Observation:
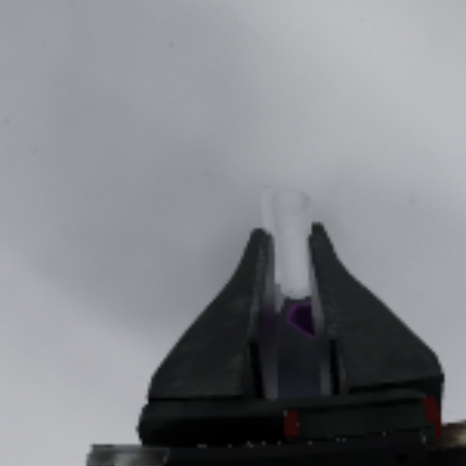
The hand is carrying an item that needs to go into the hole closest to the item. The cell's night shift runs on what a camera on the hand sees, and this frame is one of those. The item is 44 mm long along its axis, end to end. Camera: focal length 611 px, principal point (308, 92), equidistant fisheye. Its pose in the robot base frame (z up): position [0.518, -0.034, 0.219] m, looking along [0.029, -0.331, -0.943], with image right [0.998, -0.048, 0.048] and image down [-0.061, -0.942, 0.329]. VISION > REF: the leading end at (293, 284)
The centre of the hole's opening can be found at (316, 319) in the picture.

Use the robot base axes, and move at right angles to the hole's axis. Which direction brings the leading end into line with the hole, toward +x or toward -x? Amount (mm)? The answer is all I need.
7 mm +x
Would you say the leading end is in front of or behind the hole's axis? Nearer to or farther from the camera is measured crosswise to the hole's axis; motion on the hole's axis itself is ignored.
Behind
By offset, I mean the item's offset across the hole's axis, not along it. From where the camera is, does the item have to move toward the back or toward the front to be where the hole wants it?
front
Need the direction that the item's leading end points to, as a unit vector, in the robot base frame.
[0.01, -0.97, -0.25]
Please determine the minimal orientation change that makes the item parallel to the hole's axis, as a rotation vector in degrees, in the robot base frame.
[0, 0, 0]
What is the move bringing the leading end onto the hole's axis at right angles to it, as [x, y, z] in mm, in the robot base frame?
[7.3, -0.5, 2.1]
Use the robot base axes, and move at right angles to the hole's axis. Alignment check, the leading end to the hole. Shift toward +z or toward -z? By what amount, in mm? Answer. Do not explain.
2 mm +z
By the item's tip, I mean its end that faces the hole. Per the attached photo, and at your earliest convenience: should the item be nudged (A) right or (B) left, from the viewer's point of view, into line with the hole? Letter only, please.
A
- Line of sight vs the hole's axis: 35 deg
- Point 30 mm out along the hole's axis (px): (314, 266)
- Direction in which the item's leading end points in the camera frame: [0.04, 0.83, 0.56]
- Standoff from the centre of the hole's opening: 19 mm
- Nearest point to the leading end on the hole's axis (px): (315, 288)
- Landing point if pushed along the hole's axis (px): (295, 316)
